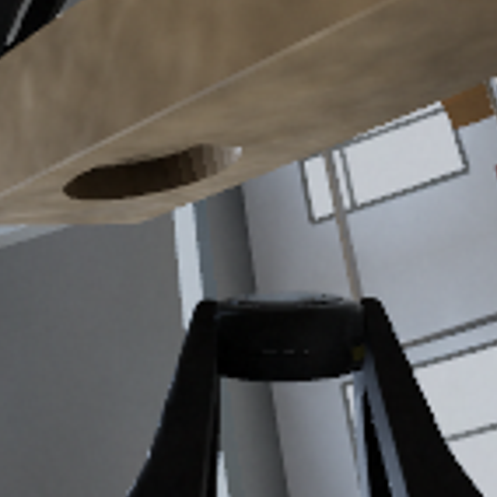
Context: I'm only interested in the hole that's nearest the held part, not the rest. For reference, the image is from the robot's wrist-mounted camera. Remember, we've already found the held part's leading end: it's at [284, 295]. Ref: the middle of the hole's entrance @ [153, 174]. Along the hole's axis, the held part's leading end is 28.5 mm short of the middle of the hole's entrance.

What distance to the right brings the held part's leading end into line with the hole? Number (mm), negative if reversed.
-17.9

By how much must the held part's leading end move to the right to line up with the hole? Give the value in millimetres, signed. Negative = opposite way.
-17.9

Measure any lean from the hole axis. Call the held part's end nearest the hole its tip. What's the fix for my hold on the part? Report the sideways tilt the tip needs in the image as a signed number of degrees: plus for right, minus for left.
-14°

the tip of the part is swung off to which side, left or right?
right

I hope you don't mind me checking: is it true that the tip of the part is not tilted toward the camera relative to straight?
No

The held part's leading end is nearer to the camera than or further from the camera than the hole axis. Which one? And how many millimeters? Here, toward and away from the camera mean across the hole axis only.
Unclear from this view: probably between 17.0 mm nearer and 5.0 mm nearer. I'd look again from closer, or from another side.

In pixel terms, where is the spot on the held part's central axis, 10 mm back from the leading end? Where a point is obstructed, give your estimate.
[285, 350]

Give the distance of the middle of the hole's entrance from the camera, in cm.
13.6 cm

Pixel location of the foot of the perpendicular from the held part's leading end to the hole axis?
[188, 320]

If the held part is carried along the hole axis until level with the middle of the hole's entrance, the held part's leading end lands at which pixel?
[243, 144]
